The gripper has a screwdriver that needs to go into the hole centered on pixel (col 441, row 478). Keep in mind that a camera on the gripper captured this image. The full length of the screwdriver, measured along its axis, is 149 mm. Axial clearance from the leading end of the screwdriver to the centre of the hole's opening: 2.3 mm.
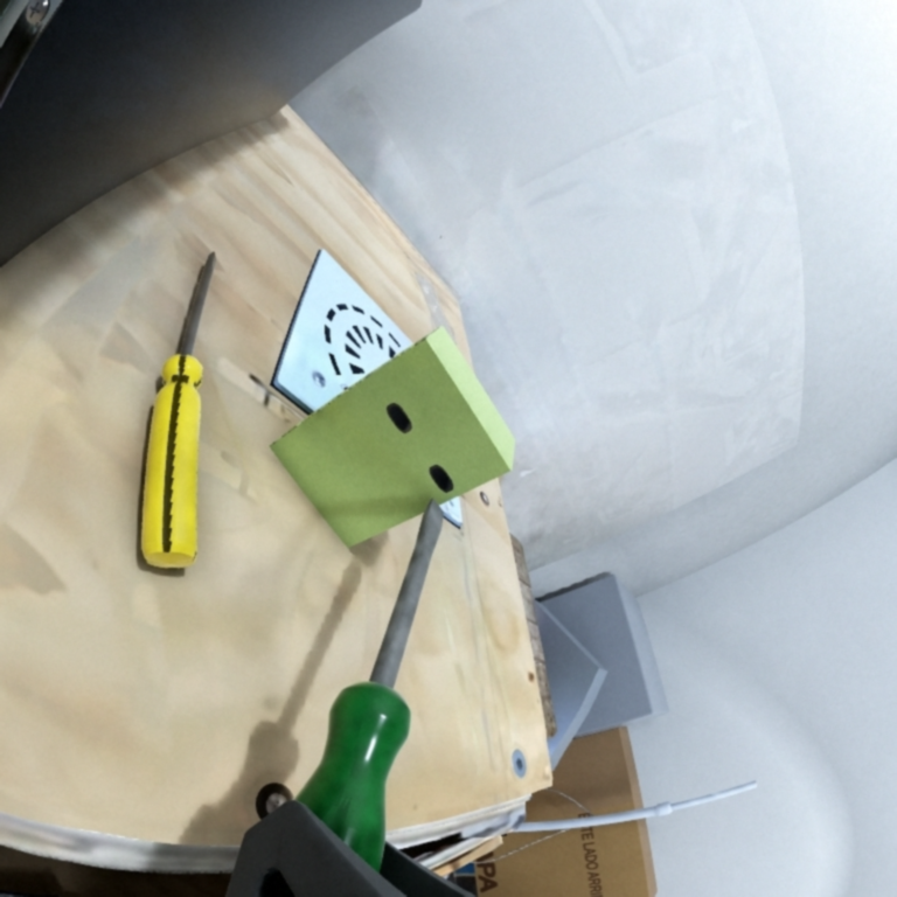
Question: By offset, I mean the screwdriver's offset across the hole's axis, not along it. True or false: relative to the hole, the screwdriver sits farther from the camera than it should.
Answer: True
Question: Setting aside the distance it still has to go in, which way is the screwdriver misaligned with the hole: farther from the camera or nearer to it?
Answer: Farther
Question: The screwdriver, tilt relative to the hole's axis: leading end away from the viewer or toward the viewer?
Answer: Toward
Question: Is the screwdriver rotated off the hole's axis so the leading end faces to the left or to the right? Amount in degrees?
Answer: 2 degrees left
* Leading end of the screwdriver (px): (437, 505)
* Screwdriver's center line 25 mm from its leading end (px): (423, 551)
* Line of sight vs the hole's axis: 30 degrees
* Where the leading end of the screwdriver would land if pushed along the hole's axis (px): (438, 502)
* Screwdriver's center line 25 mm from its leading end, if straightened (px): (421, 546)
